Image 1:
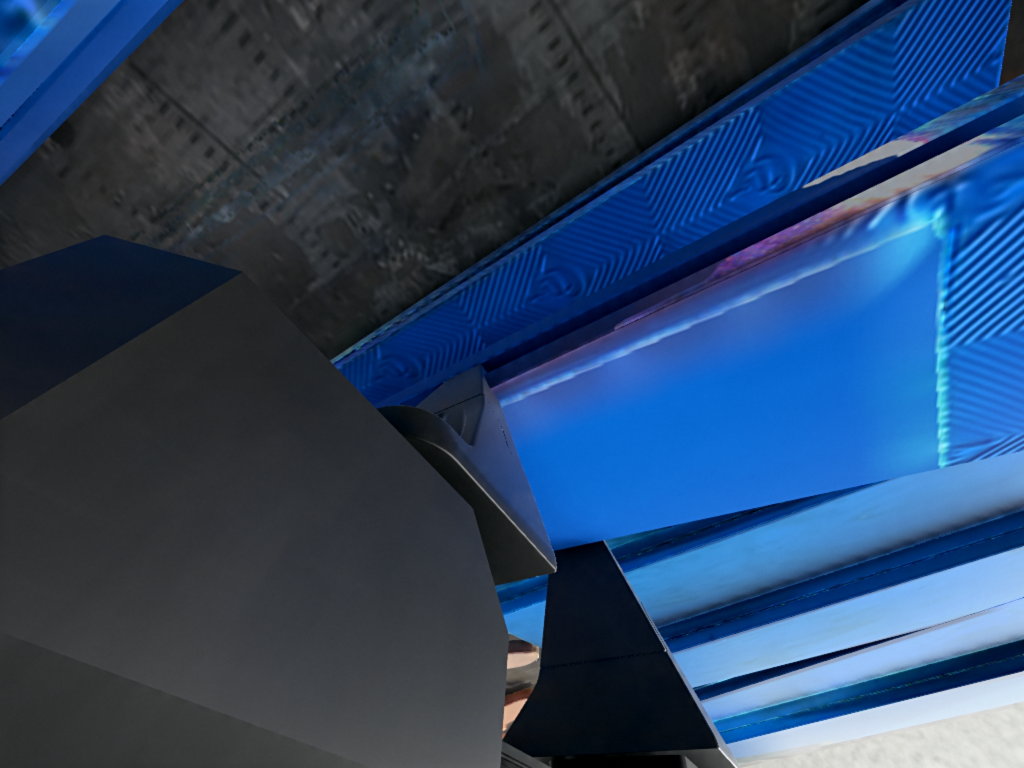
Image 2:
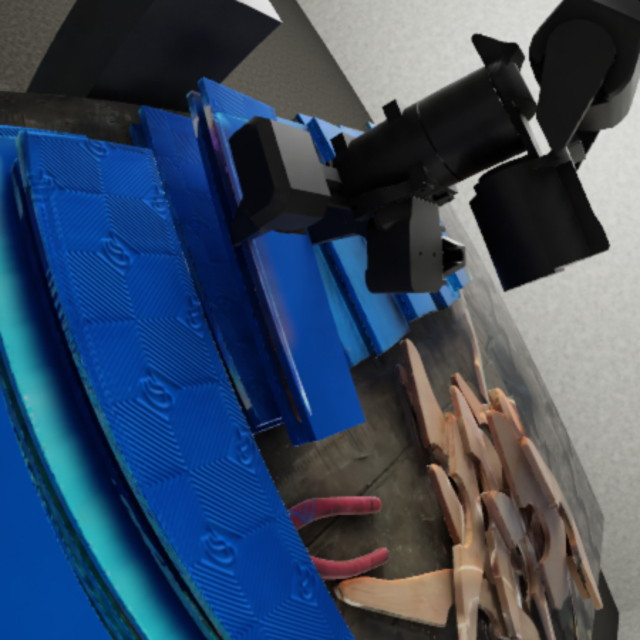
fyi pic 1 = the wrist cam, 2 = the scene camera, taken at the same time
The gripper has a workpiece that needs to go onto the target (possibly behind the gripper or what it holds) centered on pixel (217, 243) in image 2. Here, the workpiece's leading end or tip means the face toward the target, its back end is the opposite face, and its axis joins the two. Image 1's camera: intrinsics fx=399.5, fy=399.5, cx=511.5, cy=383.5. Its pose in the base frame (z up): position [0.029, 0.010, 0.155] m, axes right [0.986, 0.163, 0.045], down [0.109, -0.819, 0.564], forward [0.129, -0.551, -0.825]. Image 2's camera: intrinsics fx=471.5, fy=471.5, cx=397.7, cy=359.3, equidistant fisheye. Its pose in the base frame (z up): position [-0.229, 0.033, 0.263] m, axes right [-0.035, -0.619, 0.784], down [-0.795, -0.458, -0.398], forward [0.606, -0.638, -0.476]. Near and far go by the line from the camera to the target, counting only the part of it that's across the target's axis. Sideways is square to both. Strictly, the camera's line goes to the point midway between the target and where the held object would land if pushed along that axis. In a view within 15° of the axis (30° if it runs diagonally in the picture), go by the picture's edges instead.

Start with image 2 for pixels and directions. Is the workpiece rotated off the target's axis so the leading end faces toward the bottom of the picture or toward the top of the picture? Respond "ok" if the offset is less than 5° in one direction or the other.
Up

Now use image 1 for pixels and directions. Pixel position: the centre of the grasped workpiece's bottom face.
(493, 431)

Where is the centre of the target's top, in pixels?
(541, 342)

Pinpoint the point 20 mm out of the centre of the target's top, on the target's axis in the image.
(547, 371)

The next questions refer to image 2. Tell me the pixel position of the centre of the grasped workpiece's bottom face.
(256, 255)

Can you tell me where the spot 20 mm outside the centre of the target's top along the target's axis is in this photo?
(232, 229)

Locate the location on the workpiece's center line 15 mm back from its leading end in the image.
(270, 247)

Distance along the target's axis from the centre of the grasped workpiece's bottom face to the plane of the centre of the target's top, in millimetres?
24.9 mm

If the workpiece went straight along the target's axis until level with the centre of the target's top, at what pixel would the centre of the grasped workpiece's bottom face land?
(237, 272)

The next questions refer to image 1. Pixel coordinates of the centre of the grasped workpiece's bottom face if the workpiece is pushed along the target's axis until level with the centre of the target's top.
(492, 390)

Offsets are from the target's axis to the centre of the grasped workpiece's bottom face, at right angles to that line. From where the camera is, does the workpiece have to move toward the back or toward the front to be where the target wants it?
front

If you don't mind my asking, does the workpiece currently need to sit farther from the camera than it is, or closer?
closer
